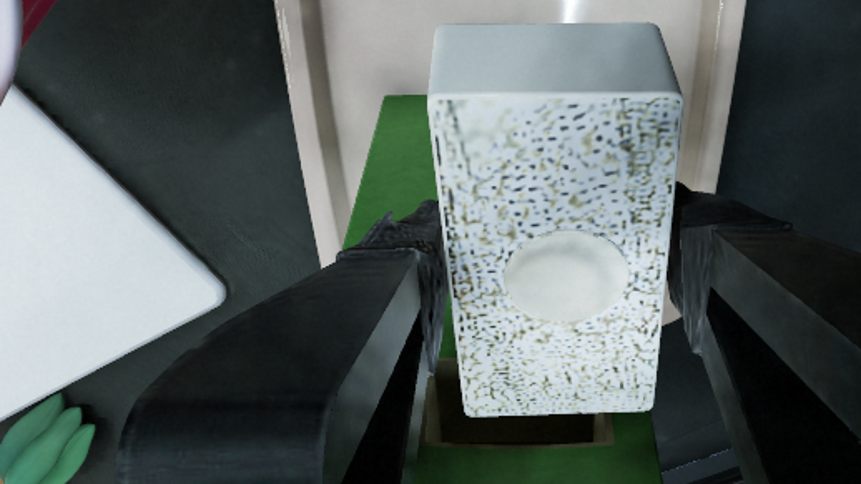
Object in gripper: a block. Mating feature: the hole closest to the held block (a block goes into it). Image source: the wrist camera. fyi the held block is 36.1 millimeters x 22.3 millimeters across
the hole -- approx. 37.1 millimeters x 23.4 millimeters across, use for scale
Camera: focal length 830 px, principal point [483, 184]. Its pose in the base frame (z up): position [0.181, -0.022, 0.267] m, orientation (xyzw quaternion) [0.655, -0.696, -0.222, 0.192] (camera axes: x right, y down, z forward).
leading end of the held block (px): [555, 370]
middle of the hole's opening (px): [515, 400]
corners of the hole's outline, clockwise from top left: [433, 360], [597, 359], [607, 444], [424, 445]
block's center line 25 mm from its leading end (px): [553, 282]
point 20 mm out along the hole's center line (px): [513, 332]
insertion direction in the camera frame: [0.04, 0.83, 0.56]
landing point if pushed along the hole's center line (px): [554, 414]
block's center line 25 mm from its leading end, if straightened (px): [556, 275]

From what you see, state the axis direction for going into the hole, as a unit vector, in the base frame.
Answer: [-1.00, 0.03, 0.00]

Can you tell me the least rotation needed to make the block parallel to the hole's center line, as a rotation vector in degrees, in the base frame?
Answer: [0, 4, -1]

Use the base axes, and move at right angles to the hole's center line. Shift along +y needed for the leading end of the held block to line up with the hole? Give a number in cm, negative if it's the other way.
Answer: 0.8

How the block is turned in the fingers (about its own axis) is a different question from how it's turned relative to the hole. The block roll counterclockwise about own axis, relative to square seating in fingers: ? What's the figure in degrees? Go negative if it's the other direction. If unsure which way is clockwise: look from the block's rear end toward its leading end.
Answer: -1

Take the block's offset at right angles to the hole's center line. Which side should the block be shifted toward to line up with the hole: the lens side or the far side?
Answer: the far side

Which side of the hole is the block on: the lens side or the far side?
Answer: the lens side

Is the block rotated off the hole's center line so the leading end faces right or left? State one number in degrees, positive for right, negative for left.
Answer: 1

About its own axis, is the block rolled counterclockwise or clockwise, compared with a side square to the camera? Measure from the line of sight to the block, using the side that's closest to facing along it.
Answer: counterclockwise

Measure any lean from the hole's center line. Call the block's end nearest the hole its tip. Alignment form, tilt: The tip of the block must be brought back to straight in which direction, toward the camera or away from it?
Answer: The tip must be brought back 4° toward the camera.

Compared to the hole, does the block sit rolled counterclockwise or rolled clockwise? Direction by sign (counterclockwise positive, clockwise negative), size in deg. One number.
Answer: 1
